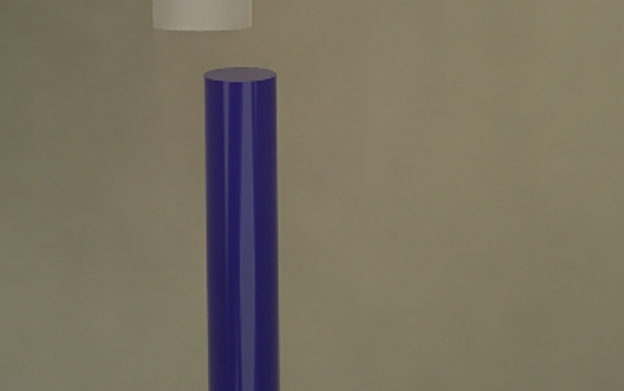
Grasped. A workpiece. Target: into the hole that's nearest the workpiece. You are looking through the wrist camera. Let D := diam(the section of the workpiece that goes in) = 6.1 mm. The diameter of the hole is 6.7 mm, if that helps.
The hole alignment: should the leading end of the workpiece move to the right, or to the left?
Left
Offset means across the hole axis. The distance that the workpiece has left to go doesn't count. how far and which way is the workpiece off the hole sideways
3.1 mm right
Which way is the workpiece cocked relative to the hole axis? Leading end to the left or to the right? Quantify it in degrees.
1 degree left
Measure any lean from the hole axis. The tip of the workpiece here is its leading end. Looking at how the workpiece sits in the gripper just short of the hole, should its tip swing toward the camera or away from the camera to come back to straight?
Its tip should swing 4° away from the camera.
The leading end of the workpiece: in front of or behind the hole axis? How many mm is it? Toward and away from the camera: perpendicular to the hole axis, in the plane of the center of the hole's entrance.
2.9 mm in front
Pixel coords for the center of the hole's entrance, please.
[202, 26]
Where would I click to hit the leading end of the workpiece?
[240, 74]
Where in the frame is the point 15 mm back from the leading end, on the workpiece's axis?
[242, 248]
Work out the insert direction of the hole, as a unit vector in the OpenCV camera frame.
[0.00, -0.99, -0.14]
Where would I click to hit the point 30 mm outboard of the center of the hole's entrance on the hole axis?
[204, 368]
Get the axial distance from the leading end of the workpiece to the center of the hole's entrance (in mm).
3.7
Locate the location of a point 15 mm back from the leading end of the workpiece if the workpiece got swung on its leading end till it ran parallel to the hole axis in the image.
[240, 252]
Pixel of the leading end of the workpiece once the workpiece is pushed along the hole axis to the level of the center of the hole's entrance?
[239, 29]
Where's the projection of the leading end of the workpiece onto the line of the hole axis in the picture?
[202, 69]
